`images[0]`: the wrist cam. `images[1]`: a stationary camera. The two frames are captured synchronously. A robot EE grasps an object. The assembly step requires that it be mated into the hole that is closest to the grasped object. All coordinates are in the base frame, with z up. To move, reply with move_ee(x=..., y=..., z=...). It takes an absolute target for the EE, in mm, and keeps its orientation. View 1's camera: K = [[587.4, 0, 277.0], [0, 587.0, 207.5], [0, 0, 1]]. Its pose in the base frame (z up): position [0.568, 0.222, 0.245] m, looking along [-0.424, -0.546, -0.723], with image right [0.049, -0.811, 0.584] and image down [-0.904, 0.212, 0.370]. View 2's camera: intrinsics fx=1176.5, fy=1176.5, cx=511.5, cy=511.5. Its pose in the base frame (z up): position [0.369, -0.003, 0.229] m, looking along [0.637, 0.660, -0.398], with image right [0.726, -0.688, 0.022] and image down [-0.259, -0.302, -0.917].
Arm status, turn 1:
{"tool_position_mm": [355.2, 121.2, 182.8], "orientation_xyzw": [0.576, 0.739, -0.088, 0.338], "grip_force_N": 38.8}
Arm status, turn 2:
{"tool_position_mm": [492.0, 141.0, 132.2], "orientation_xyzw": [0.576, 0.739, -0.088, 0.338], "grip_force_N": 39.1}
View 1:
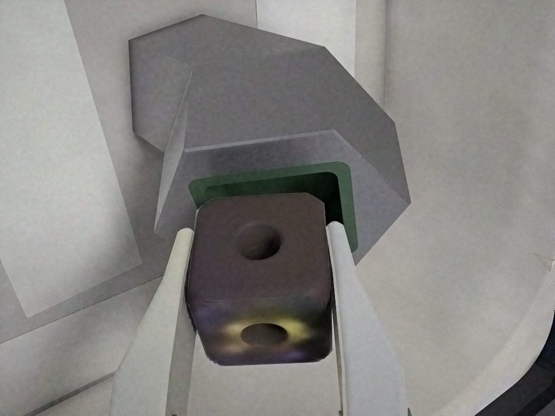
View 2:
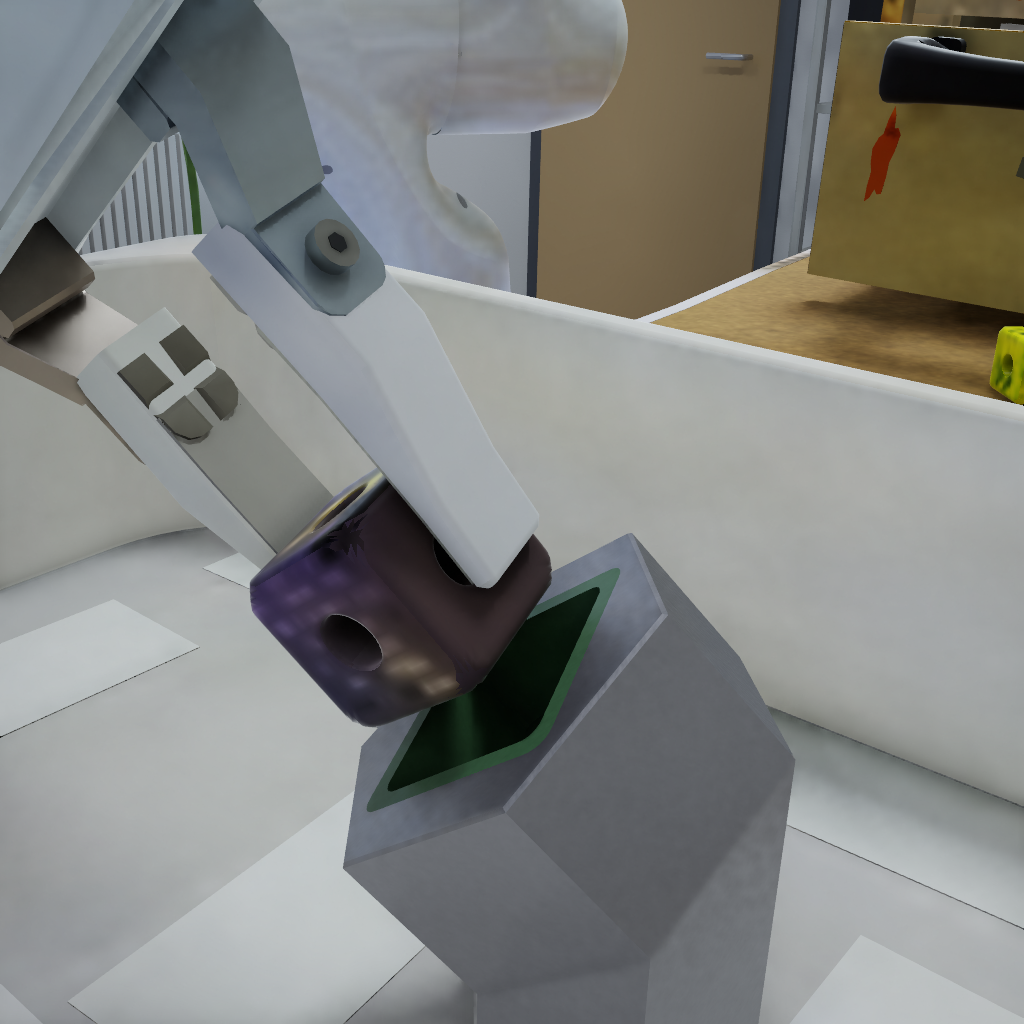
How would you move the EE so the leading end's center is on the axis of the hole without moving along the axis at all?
move_ee(x=489.3, y=136.6, z=133.5)
